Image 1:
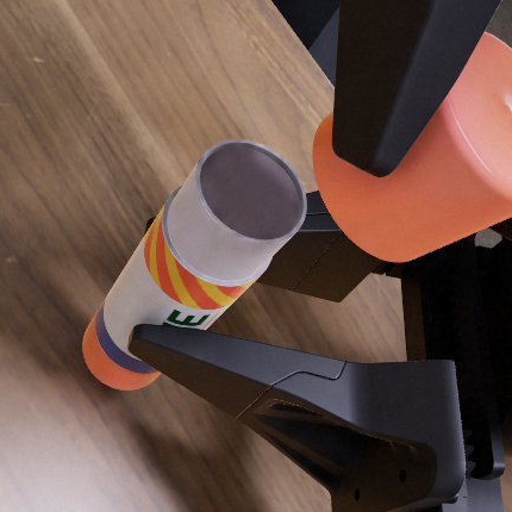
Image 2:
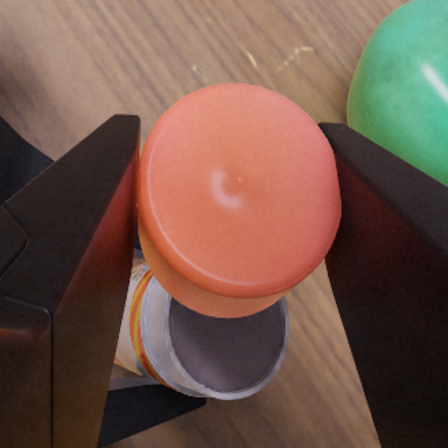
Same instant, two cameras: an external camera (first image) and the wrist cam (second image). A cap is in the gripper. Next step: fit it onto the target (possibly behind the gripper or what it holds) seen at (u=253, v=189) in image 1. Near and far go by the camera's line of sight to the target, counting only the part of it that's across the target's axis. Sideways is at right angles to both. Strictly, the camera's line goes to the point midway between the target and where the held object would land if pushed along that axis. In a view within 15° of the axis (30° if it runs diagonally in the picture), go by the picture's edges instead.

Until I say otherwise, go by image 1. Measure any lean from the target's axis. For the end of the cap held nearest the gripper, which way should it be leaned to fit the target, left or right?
left
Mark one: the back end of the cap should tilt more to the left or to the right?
left
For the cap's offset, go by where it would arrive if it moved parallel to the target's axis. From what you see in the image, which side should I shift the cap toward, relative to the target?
The left
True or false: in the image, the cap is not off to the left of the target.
True
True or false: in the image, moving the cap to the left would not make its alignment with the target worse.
True
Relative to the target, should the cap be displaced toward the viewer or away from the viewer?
Away from the viewer
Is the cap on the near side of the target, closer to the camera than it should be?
Yes
